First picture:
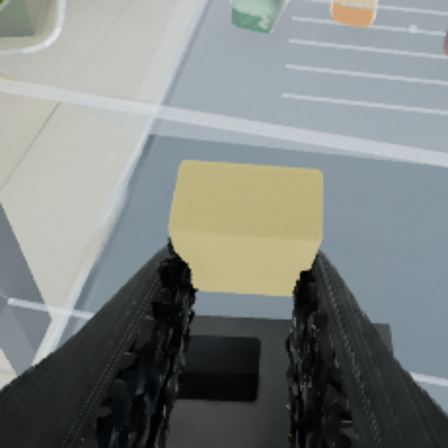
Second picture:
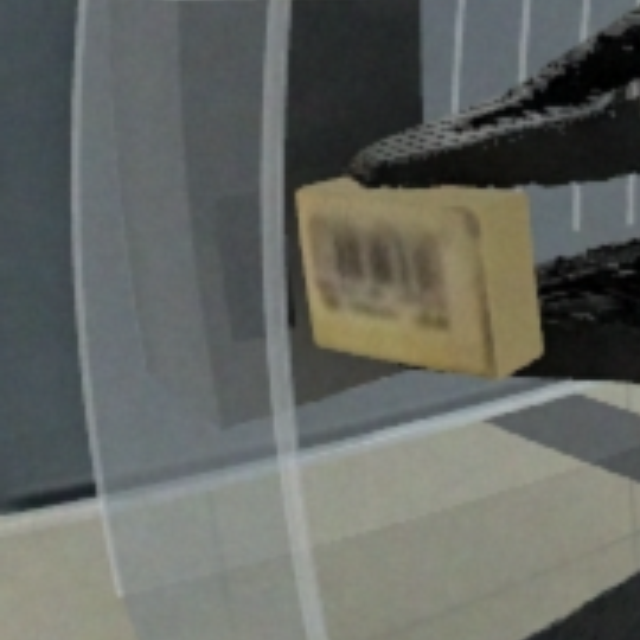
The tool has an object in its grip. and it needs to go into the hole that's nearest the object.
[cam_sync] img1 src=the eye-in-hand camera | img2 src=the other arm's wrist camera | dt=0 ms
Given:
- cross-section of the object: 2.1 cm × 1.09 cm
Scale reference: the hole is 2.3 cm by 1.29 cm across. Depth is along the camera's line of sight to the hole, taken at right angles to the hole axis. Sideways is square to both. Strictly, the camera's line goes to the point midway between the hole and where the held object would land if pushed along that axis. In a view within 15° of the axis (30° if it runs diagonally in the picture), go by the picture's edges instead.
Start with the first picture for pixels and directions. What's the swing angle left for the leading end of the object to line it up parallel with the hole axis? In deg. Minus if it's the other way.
1

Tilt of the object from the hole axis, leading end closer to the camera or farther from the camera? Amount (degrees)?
farther, 15 degrees

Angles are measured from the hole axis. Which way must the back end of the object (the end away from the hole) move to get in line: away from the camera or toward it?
Away from the camera

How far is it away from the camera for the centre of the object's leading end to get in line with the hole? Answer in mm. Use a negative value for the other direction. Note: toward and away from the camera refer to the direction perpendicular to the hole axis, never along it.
-3.0

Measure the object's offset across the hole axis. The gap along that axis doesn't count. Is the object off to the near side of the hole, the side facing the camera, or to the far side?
far

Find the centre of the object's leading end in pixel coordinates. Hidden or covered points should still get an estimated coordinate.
(246, 263)

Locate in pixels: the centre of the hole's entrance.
(206, 366)

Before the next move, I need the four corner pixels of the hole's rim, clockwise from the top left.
(159, 333), (261, 337), (257, 402), (145, 397)

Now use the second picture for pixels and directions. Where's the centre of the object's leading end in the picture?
(328, 260)

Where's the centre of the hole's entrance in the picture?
(255, 265)

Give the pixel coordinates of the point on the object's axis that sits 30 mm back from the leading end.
(500, 284)

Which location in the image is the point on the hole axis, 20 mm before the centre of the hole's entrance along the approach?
(314, 292)

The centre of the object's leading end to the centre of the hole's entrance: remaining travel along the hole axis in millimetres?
33.7 mm

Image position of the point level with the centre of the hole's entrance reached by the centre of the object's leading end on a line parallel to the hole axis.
(226, 217)

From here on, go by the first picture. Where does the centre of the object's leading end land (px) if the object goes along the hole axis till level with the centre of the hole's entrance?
(246, 346)

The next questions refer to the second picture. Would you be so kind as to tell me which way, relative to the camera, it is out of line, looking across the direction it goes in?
Toward the camera
